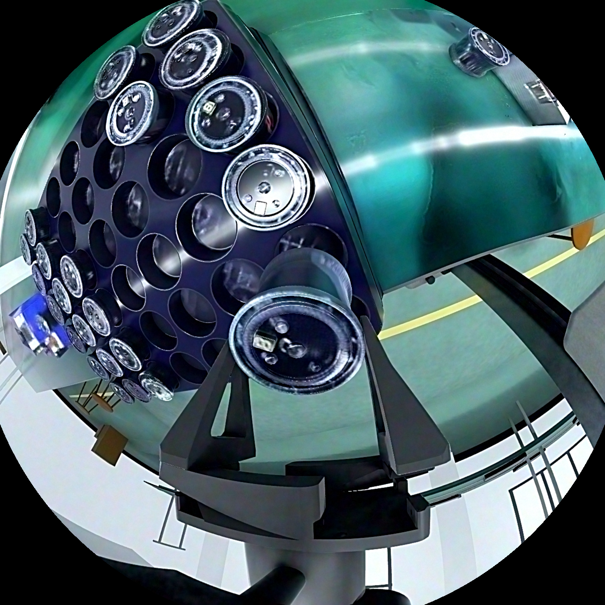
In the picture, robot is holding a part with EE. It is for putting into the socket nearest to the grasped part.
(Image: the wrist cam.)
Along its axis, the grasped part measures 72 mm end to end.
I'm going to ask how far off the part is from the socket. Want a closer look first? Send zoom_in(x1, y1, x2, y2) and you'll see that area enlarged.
zoom_in(210, 200, 390, 380)
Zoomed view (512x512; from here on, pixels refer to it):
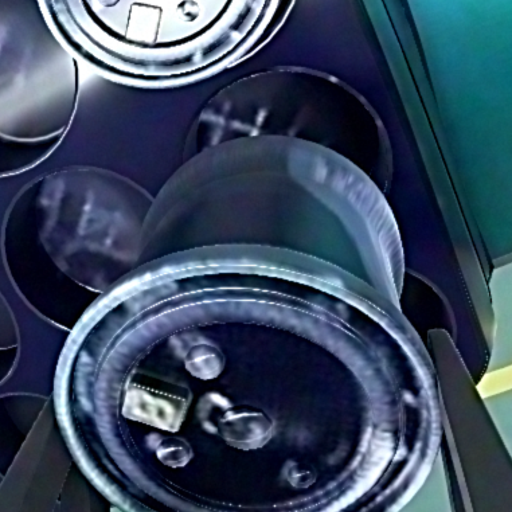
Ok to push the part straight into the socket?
No. Shift the part 0.6 mm to the right and 5.4 mm toward the viewer. Then guide it straight in.
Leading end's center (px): [271, 257]
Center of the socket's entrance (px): [283, 171]
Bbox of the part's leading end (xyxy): [146, 133, 399, 361]
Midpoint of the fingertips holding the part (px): [246, 369]
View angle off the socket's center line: 19°
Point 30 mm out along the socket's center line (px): [279, 203]
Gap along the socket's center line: 56.2 mm
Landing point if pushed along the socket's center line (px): [280, 185]
